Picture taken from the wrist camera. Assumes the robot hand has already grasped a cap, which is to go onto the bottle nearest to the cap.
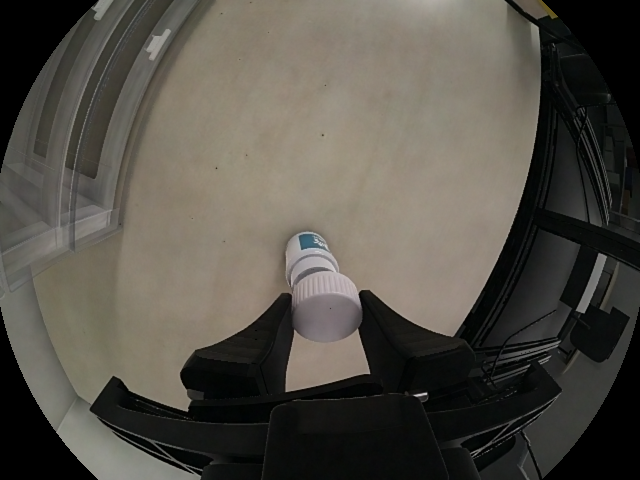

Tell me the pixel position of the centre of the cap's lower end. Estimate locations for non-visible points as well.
(324, 298)
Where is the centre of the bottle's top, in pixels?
(317, 289)
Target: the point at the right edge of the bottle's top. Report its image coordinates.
(341, 282)
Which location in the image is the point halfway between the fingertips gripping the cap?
(325, 306)
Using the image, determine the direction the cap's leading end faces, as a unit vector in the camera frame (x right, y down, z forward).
[-0.05, -0.41, 0.91]
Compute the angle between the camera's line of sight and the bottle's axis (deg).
31
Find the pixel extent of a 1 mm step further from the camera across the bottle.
1.4
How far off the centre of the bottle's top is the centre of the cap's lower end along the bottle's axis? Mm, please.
15 mm
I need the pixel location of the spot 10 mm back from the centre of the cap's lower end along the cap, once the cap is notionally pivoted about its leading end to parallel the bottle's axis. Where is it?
(328, 308)
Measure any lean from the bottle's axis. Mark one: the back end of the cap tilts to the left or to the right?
left
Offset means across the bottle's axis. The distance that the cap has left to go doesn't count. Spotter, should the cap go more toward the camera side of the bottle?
No
